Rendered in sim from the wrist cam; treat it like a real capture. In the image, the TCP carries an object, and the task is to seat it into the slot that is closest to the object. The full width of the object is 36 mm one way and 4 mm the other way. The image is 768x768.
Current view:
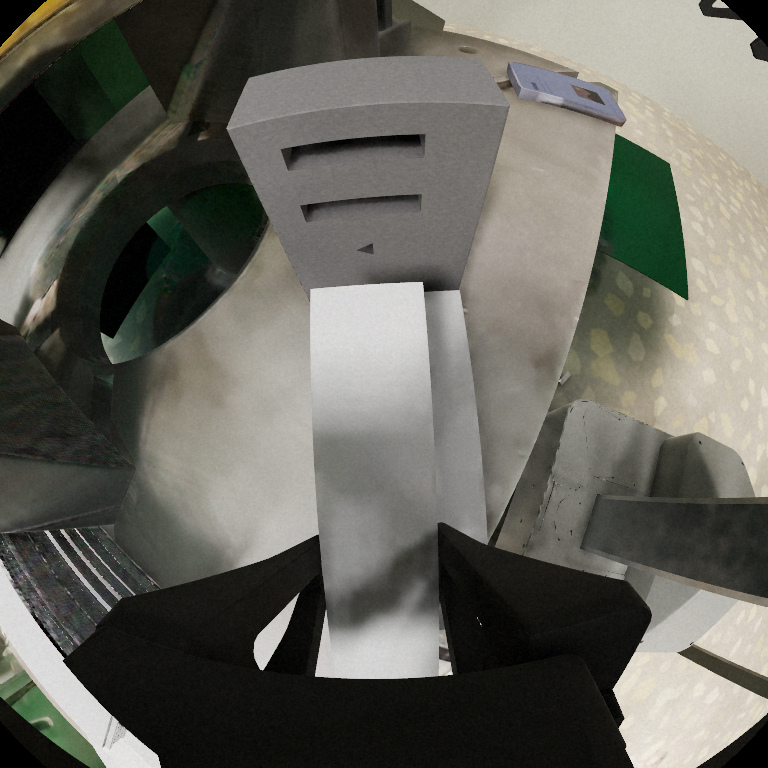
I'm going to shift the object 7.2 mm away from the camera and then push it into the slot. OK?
Not yet. That move goes the wrong way. Tilt the object's tail end 7 deg towards the camera, pivoting on its leading end. Shift the object 7.2 mm towards the camera. Then guide it straight in.

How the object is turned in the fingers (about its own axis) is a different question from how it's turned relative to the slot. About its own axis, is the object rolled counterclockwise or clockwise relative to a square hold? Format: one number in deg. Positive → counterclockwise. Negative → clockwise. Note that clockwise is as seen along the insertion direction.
-1

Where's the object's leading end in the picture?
[366, 287]

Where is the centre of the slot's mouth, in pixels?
[361, 207]

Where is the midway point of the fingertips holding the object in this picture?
[380, 545]

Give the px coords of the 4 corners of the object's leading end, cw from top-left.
[310, 289], [422, 281], [421, 286], [313, 293]

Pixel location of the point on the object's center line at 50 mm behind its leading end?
[373, 445]

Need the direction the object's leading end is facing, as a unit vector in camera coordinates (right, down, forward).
[-0.05, -0.99, 0.12]

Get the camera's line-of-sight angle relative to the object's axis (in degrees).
67 deg

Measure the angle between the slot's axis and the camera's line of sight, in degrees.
47 deg

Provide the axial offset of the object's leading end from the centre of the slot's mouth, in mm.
28.9 mm

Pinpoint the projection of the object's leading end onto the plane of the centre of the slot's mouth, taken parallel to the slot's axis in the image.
[363, 220]

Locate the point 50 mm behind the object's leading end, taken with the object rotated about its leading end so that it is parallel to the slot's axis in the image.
[375, 444]

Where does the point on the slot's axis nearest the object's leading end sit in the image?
[364, 275]
